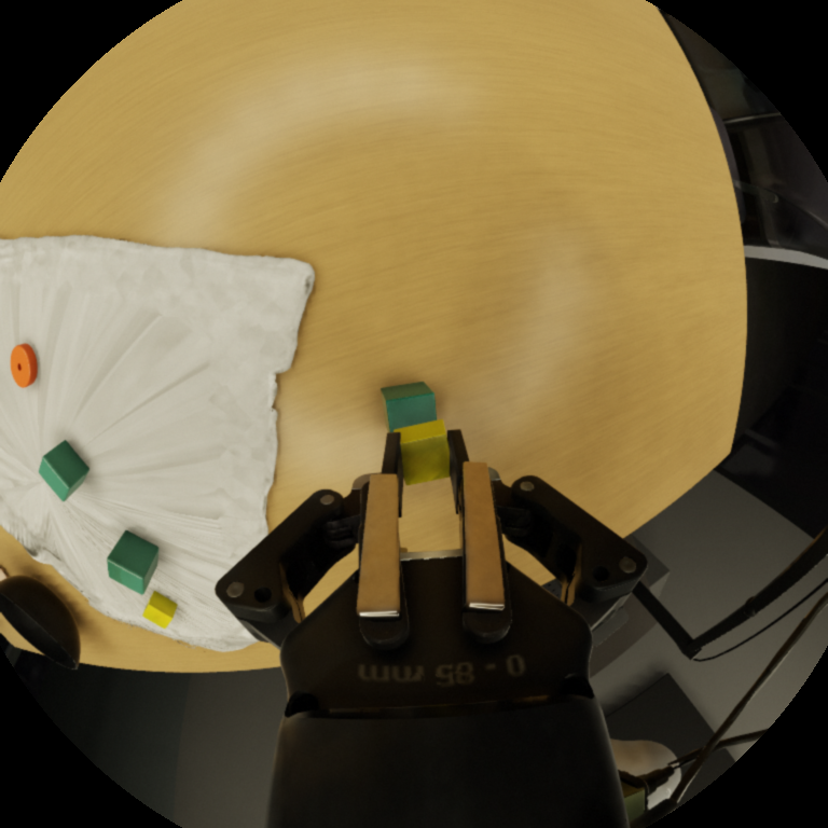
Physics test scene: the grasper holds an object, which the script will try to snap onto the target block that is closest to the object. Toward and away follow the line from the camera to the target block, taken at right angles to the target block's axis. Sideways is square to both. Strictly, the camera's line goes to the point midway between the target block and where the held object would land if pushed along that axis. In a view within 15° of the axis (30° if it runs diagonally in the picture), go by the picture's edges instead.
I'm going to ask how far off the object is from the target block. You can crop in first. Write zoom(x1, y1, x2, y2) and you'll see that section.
zoom(340, 370, 460, 490)
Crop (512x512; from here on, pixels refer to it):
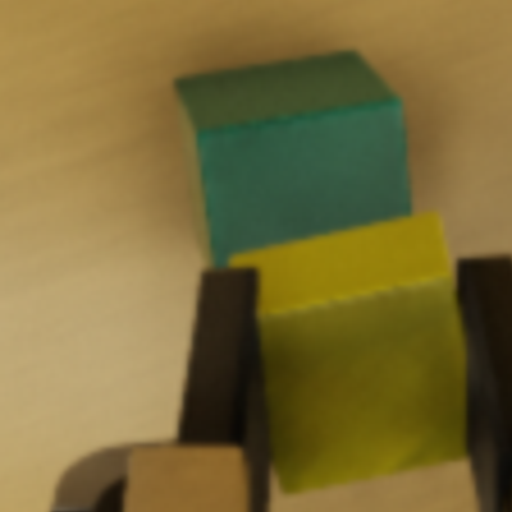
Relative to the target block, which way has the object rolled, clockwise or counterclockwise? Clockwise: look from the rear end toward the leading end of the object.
Counterclockwise
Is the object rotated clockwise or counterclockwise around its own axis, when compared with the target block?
Counterclockwise
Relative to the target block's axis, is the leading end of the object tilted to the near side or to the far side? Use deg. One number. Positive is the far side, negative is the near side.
-2
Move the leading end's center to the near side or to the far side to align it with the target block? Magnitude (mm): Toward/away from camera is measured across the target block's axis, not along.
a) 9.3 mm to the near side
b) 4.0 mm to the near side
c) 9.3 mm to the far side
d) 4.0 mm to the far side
b
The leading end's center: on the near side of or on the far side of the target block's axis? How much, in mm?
4.0 mm to the far side
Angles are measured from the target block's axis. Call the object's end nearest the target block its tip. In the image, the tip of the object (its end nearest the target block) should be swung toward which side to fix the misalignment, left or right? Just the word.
left
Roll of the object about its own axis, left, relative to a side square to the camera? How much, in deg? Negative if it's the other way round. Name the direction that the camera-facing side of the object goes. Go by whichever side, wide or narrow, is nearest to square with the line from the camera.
8
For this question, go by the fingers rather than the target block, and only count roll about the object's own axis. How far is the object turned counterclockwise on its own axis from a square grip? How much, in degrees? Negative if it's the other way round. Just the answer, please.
9
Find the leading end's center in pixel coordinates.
(356, 320)
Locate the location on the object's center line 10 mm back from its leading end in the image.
(360, 367)
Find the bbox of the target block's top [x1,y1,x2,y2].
[194, 97, 418, 315]
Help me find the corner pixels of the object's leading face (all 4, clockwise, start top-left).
(228, 253), (438, 207), (475, 382), (281, 423)
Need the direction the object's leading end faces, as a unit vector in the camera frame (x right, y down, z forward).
[-0.03, -0.47, 0.88]
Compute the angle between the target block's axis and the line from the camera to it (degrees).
24
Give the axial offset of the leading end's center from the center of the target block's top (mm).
26.8
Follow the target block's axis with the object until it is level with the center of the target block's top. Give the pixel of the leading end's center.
(311, 237)
